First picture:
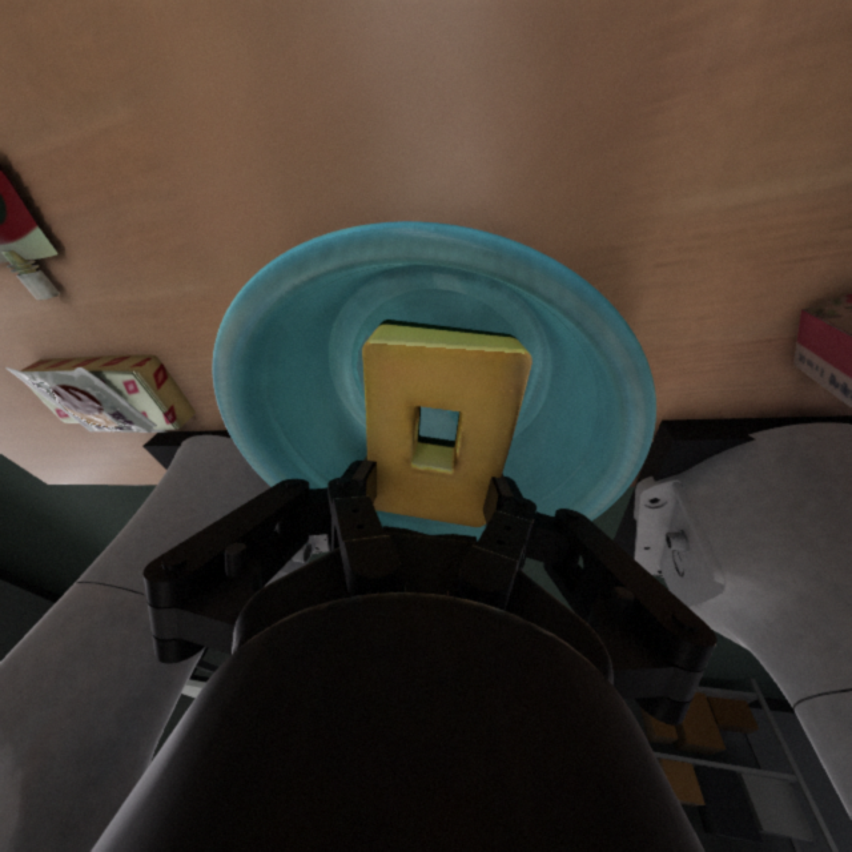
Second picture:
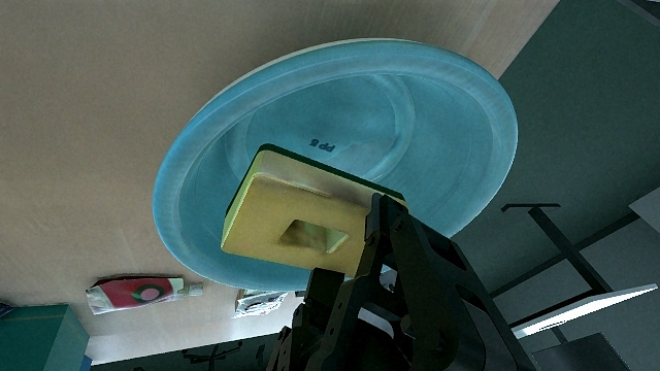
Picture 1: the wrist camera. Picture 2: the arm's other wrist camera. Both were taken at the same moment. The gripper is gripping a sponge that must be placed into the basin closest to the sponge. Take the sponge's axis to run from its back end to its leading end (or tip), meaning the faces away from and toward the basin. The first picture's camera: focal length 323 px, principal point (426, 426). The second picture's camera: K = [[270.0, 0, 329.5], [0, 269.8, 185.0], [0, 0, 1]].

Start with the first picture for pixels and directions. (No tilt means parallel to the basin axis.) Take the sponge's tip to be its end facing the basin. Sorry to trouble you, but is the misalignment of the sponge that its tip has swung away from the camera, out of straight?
Yes

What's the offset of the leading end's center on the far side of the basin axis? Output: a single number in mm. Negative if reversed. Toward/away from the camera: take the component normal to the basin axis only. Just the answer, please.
-34.0

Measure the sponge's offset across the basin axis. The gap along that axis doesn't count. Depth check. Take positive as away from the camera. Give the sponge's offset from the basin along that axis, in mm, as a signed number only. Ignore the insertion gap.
-34.0

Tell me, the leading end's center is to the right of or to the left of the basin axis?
Right

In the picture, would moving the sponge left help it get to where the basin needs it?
Yes
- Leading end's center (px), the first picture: (439, 417)
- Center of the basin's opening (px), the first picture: (420, 446)
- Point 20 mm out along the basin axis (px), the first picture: (415, 470)
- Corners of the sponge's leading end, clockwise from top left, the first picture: (379, 318), (522, 333), (485, 491), (381, 477)
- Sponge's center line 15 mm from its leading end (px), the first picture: (437, 433)
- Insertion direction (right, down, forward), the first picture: [0.15, -0.66, 0.74]
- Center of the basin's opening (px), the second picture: (345, 210)
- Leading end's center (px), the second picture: (316, 204)
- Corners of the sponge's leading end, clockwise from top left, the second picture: (262, 137), (405, 194), (350, 246), (224, 213)
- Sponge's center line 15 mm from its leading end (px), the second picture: (318, 222)
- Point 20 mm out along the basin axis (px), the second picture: (352, 233)
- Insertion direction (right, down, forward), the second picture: [-0.22, -0.74, 0.63]
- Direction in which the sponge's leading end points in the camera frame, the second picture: [-0.10, -0.69, 0.71]
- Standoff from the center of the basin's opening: 8.5 mm
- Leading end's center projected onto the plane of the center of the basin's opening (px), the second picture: (314, 193)
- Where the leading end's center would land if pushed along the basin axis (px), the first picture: (441, 407)

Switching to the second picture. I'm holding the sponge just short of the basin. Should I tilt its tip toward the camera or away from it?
Toward the camera.

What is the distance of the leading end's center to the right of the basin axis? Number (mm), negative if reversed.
-18.0

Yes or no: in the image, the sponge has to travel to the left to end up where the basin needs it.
No

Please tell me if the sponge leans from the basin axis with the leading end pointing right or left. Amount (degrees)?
5.6° right

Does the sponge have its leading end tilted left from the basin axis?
No
